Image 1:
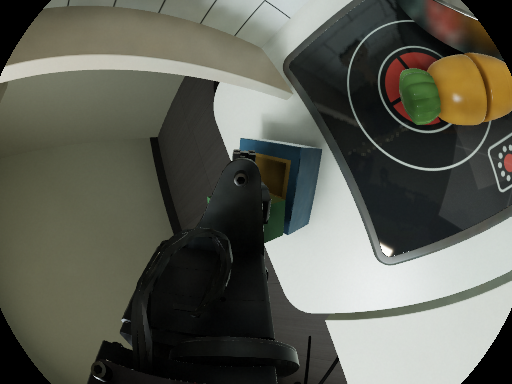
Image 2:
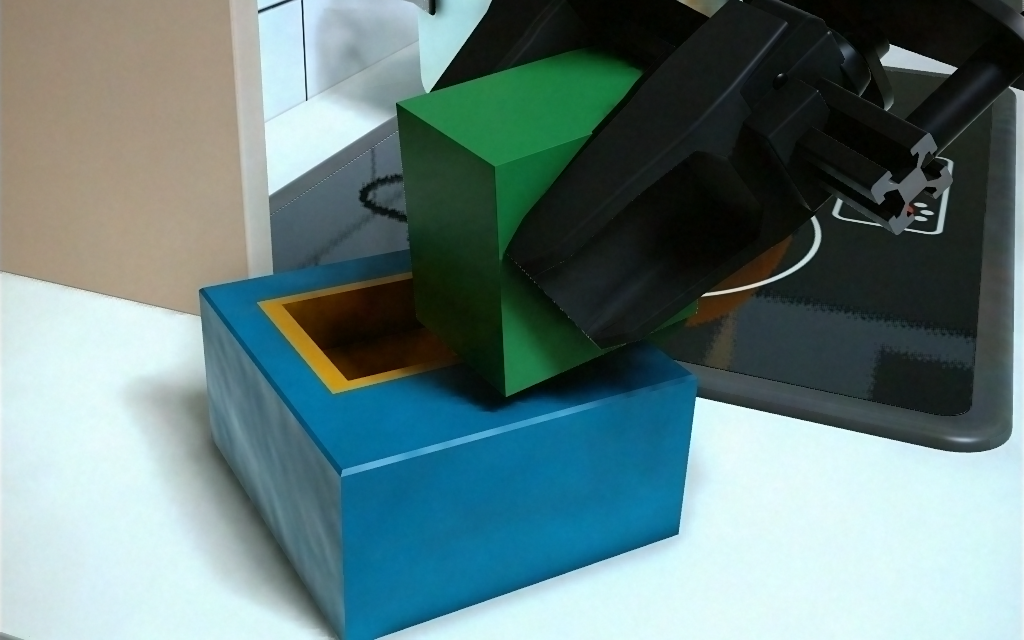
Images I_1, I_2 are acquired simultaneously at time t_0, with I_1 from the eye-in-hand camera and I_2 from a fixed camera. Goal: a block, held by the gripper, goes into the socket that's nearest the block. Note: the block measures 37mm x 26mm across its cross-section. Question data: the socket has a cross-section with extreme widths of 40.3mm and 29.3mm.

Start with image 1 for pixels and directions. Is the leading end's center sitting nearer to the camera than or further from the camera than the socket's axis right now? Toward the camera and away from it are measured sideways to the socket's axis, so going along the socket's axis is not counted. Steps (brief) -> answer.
Image 1: leading end at (266, 210), socket at (262, 176)
Image 2: leading end at (556, 316), socket at (423, 316)
Let g be the gap along the axis, d the offset away from image 1's camera, and s the offset downward in image 1
s ≈ 24.9 mm
In image 1 it looks 0.8 mm out along the axis: 0.69 g + 0.72 d - 0.09 s = 0.8
In image 2 it looks 0.2 mm out along the axis: 0.89 g - 0.36 d - 0.28 s = 0.2
Solving: g = 7.0 mm, d = -2.5 mm
Final answer: Nearer
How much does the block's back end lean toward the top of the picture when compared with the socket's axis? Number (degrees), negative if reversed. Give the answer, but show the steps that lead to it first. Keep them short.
Leading end at (266, 210)
10 mm back along its center line: (255, 213)
If it were straight, that would be at (256, 213)
The difference has a component of 0.0 px toward the bottom of the picture
At about 1.42 px/mm, that's 0.0 / 1.42 = 0.0 mm
Its back end leans asin(0.0 / 10) = 0° that way
Final answer: 0
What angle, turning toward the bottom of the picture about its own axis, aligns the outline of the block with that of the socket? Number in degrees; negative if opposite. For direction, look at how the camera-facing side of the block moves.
4
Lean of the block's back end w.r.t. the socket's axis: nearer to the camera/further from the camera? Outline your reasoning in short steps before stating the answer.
Leading end at (266, 210)
10 mm back along its center line: (255, 213)
If it were straight, that would be at (256, 213)
The difference has a component of 1.3 px further from the camera
At about 0.97 px/mm, that's 1.3 / 0.97 = 1.3 mm
Its back end leans asin(1.3 / 10) = 7° that way, so its leading end points nearer to the camera
Final answer: Further
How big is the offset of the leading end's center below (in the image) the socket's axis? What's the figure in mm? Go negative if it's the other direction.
24.9
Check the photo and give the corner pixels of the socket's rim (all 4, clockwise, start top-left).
(246, 154), (286, 163), (280, 203), (244, 188)
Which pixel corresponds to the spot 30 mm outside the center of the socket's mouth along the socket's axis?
(232, 181)
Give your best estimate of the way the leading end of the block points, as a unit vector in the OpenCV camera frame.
[0.79, -0.17, 0.59]
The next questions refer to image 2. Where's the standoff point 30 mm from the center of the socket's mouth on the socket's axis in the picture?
(424, 150)
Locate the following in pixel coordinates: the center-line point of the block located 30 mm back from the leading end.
(552, 146)
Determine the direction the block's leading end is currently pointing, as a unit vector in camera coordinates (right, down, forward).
[0.04, 0.83, 0.56]
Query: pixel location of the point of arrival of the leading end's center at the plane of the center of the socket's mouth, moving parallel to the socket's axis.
(553, 354)
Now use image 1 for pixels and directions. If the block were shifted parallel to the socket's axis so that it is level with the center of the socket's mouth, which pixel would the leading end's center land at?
(272, 208)
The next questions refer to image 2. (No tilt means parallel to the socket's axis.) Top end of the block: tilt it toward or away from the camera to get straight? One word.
away
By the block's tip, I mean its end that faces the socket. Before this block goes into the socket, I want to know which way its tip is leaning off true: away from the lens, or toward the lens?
Away from the lens
